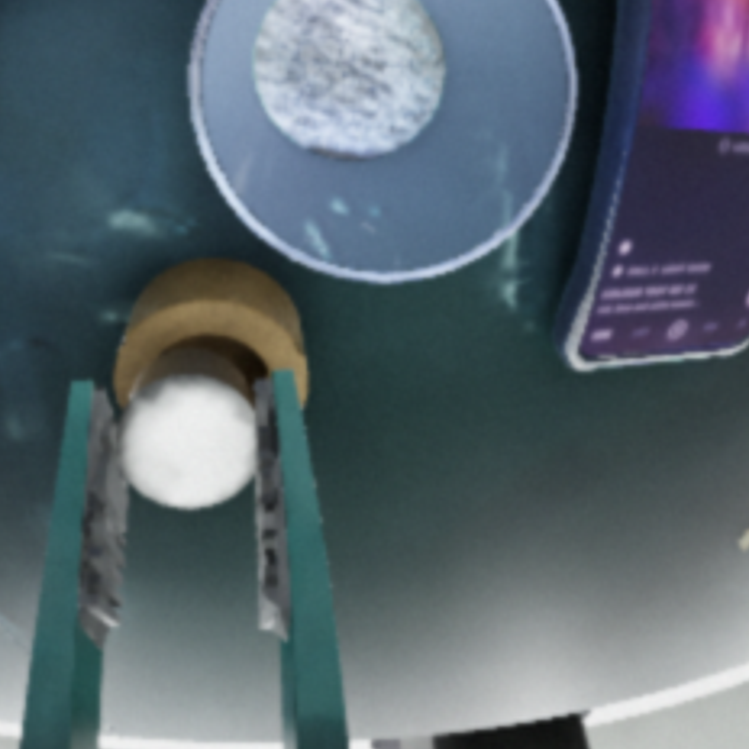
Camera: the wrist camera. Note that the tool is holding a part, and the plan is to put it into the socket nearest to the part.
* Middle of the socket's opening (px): (210, 388)
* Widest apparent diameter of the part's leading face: 120 px
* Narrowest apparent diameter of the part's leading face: 109 px
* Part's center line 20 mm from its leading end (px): (188, 443)

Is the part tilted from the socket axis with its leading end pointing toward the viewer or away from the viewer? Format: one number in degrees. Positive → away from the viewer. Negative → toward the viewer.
12

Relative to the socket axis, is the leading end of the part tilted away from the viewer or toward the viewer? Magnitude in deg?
Away, 12 degrees
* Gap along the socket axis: 4 mm
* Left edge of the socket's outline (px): (148, 381)
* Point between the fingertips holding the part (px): (185, 410)
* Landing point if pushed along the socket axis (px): (192, 392)

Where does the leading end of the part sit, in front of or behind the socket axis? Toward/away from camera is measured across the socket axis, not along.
Behind
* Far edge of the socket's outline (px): (203, 436)
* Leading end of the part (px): (190, 403)
